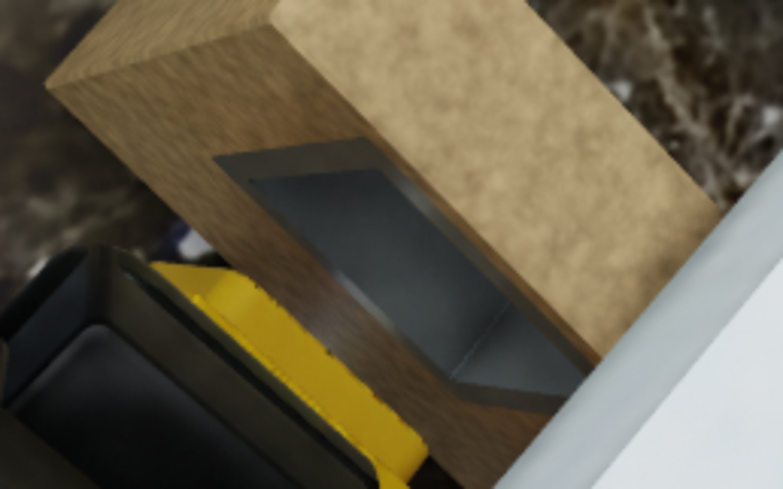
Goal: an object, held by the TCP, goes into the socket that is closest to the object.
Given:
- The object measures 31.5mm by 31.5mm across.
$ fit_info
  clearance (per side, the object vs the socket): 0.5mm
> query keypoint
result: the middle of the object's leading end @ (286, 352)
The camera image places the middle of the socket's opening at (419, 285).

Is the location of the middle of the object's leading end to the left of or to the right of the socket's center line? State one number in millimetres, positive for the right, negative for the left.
-5.9

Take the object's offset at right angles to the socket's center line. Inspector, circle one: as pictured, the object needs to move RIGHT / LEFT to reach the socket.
Right

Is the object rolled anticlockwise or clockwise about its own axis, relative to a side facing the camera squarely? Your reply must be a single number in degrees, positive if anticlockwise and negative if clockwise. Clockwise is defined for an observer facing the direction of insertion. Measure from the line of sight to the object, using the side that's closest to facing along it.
-20.6

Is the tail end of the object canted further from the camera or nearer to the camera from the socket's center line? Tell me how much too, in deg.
Further, 0.9 degrees

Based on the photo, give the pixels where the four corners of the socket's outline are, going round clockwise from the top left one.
(247, 179), (377, 168), (612, 403), (452, 380)

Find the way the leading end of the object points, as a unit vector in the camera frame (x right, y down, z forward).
[0.61, -0.74, 0.28]

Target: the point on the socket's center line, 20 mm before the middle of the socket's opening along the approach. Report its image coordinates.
(295, 441)

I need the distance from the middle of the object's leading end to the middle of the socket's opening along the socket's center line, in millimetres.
14.3 mm

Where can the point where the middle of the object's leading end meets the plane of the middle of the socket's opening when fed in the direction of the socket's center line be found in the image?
(376, 241)

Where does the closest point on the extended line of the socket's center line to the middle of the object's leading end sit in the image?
(331, 396)
